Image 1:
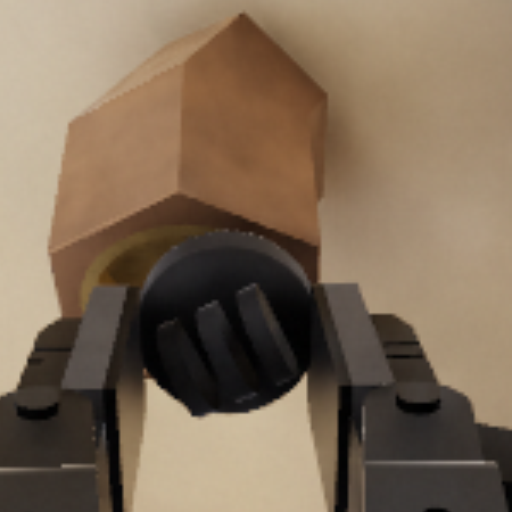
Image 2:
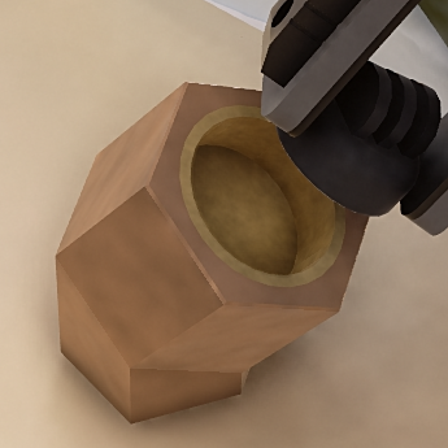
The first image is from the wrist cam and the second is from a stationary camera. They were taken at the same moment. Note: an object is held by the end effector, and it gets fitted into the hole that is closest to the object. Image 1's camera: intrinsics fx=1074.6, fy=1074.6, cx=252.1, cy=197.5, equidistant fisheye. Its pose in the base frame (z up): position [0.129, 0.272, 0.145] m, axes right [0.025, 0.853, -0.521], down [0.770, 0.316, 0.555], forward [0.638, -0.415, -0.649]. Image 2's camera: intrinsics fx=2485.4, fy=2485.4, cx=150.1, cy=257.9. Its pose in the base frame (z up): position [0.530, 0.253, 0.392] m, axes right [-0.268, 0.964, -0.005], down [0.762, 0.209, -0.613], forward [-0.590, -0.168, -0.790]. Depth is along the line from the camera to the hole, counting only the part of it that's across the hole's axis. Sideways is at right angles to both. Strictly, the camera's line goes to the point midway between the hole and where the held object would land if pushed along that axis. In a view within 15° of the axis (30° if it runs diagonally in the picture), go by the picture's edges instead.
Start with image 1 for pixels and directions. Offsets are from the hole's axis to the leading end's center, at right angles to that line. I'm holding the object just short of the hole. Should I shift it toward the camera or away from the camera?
I should shift it away from the camera.
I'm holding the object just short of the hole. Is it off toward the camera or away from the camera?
It's off toward the camera.
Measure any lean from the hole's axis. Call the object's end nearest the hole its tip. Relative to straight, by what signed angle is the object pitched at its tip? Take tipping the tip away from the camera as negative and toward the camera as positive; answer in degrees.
-24.0°
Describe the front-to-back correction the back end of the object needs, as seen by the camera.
Leaning away from the camera
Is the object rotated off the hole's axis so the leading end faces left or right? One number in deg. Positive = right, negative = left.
0.4
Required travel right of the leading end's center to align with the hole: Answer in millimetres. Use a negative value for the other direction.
-6.2
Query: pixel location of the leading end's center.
[227, 311]
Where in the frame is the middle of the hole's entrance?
[187, 303]
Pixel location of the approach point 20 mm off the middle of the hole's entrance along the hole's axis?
[185, 400]
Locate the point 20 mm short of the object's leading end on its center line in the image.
[228, 371]
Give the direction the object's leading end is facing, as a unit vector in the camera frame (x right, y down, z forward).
[-0.03, -0.31, 0.95]
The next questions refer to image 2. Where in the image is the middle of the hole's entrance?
[264, 195]
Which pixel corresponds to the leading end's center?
[332, 161]
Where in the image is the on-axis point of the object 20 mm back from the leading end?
[404, 85]
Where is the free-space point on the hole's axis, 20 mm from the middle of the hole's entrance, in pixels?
[327, 149]
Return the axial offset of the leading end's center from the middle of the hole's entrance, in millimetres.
9.0 mm
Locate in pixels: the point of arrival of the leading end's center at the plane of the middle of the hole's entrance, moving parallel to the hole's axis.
[304, 181]
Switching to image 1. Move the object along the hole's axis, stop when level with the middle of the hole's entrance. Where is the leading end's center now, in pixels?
[226, 269]
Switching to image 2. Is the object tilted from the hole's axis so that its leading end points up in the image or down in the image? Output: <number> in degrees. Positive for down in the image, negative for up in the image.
10.1
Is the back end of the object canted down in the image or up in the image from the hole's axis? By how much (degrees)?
up, 10.1°
